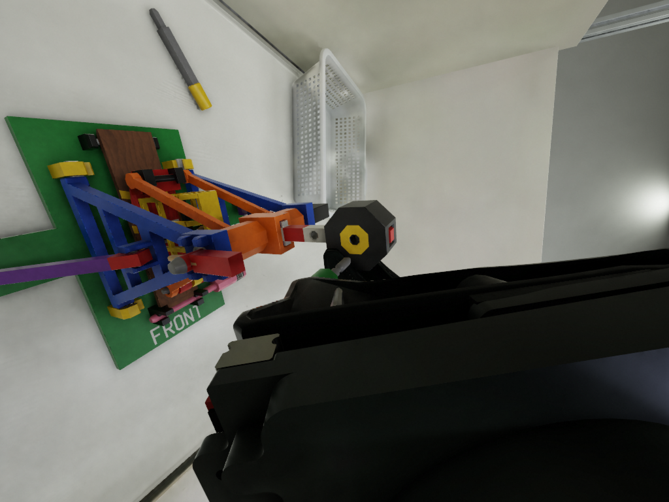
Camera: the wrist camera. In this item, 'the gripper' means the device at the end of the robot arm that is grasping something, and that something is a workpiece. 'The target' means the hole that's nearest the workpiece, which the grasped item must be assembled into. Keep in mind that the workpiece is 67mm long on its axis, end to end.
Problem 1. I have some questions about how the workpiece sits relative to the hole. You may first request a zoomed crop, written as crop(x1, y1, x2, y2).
crop(300, 210, 400, 310)
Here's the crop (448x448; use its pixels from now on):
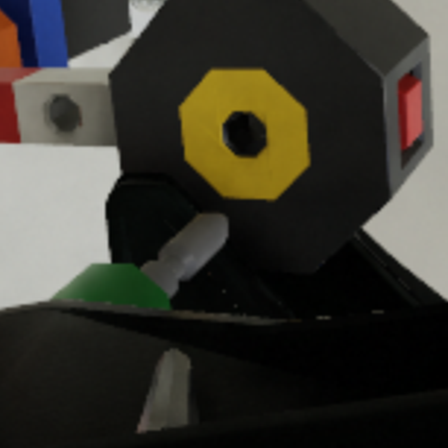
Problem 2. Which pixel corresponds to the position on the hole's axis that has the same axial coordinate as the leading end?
(217, 156)
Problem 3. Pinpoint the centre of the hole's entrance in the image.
(243, 135)
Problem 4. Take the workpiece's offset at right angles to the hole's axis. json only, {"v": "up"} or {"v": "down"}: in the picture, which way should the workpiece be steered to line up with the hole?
{"v": "up"}
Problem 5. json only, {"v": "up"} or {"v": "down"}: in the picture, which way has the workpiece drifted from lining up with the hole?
{"v": "down"}
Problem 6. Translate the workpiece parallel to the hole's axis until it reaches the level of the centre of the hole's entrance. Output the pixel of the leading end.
(245, 197)
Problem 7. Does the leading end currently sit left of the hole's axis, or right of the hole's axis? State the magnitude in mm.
Right, 0.6 mm
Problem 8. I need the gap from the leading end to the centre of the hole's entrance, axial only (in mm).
10.7 mm
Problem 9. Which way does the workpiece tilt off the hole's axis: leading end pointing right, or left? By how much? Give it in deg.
Left, 0.5 deg
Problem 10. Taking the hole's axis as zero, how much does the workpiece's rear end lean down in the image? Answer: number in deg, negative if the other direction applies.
0.3
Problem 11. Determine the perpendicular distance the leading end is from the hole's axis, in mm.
11.0 mm
